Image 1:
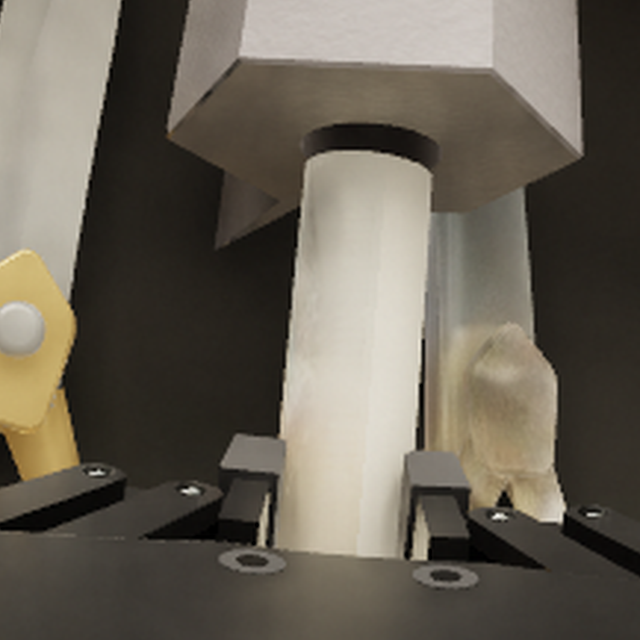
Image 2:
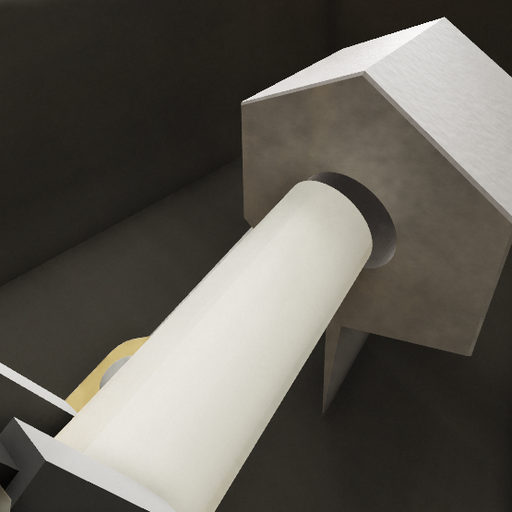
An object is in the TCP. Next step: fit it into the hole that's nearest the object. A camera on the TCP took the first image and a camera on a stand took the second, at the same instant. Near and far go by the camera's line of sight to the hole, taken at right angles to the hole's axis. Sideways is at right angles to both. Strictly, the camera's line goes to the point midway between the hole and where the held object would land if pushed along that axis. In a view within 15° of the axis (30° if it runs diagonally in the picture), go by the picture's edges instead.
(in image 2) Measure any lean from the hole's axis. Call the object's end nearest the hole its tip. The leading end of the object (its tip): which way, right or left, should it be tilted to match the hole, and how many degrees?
Right, 2.8°

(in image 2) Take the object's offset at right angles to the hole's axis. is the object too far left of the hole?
yes

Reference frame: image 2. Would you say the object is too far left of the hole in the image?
Yes

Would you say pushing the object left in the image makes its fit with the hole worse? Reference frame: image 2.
Yes

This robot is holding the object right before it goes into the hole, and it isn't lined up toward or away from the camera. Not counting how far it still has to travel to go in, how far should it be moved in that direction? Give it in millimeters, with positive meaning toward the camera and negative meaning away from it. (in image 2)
-1.4 mm

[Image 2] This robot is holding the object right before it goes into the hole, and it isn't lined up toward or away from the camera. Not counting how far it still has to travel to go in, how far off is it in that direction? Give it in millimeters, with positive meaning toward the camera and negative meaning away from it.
+1.4 mm

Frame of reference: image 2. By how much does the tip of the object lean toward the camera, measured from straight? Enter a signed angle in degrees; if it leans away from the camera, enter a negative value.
2.8°

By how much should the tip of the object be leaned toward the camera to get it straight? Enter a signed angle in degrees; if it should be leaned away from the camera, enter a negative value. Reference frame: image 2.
-2.8°
